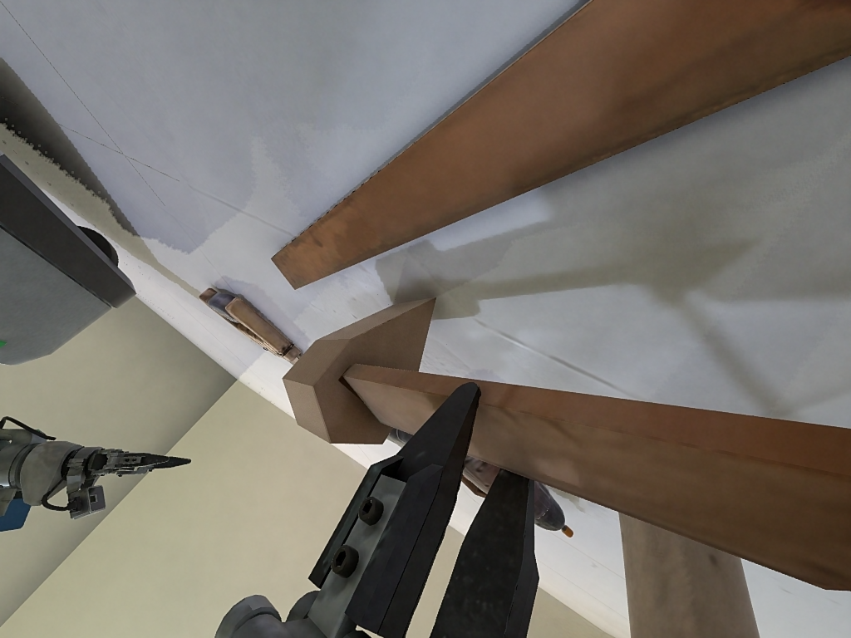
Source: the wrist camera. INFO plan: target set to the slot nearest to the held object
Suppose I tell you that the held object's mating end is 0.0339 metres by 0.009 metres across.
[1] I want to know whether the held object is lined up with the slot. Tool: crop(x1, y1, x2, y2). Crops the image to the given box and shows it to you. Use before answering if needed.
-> crop(230, 290, 560, 620)
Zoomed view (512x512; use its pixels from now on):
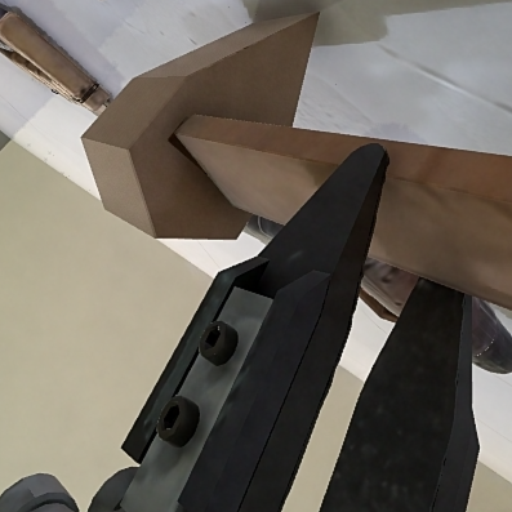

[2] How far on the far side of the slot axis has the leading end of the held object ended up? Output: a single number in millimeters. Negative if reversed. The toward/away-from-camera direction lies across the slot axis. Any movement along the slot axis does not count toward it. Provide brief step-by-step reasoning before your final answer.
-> Leading end at [212, 160], slot at [212, 160]
Gap along the axis ≈ 2.8 mm
Pushed straight in, it lands at [208, 159]
Its miss has a component of 4.2 px toward the camera
Scale that way ≈ 2.62 px/mm
Offset = 4.2 / 2.62 = 1.6 mm
Answer: -1.6

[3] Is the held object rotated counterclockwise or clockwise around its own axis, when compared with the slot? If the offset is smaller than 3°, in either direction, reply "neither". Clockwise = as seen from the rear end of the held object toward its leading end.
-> Clockwise

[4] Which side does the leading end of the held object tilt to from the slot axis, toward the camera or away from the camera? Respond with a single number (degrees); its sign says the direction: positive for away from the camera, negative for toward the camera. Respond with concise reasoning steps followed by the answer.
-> If it were straight, the held object would be seen about 29° from end-on
It's seen about 30° from end-on
Its rear end leans 30 - 29 = 1° away from the camera, so its leading end points toward the camera
Answer: -1

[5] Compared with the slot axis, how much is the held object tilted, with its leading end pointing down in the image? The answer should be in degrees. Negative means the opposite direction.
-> -1

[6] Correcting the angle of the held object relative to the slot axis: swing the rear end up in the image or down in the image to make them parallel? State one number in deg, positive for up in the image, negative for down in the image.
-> 1

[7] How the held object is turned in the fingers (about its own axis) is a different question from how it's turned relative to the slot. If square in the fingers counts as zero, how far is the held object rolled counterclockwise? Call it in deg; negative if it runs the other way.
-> -9

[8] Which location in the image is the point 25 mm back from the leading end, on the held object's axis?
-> [254, 171]

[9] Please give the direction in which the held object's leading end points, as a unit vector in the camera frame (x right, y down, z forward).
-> [-0.63, 0.04, 0.78]

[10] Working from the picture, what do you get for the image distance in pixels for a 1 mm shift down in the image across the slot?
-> 3.1

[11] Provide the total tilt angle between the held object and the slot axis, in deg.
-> 1

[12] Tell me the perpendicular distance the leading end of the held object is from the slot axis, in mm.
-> 1.6
